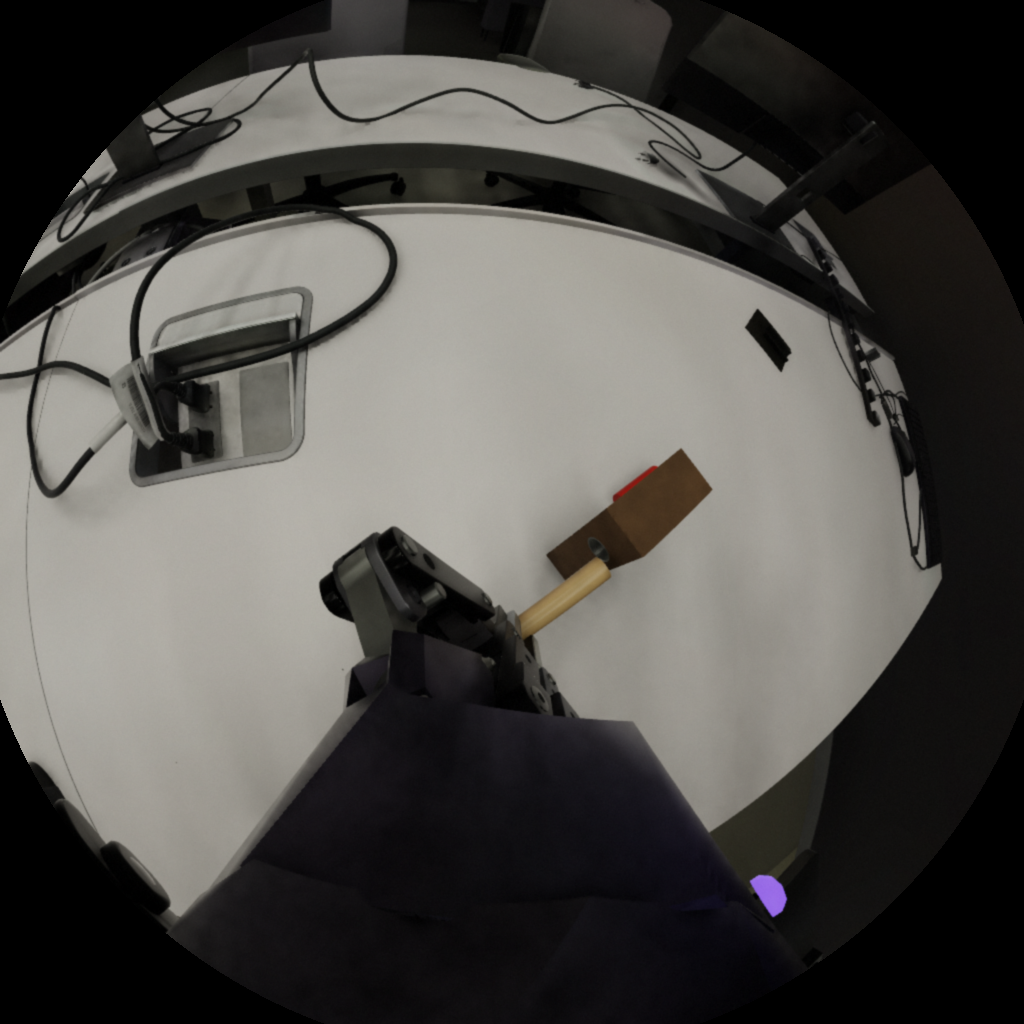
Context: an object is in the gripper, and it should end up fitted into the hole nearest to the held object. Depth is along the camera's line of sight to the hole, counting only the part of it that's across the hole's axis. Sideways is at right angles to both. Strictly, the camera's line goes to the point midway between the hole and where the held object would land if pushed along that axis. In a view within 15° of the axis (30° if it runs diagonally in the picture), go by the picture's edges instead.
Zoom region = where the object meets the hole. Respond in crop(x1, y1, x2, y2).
crop(520, 490, 680, 650)
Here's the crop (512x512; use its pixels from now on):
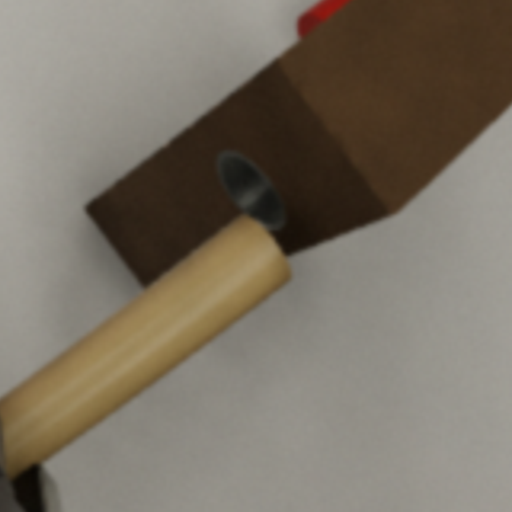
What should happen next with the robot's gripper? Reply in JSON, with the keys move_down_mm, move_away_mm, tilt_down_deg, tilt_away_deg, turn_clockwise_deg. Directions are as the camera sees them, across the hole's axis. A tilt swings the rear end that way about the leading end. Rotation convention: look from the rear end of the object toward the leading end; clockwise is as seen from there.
{"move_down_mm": -8.5, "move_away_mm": 1.3, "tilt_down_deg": 2, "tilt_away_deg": -8, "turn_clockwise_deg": 0}
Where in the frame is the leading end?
(265, 247)
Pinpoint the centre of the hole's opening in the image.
(250, 190)
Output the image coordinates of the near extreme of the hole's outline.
(264, 178)
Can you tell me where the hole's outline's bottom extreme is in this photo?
(277, 223)
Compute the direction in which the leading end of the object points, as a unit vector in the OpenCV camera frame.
[0.81, -0.56, 0.17]
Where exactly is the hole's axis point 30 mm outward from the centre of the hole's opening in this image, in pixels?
(109, 304)
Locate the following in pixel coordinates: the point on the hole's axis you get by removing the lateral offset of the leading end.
(228, 208)
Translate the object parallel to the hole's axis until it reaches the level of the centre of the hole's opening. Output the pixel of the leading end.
(286, 229)
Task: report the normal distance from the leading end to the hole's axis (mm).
8.6
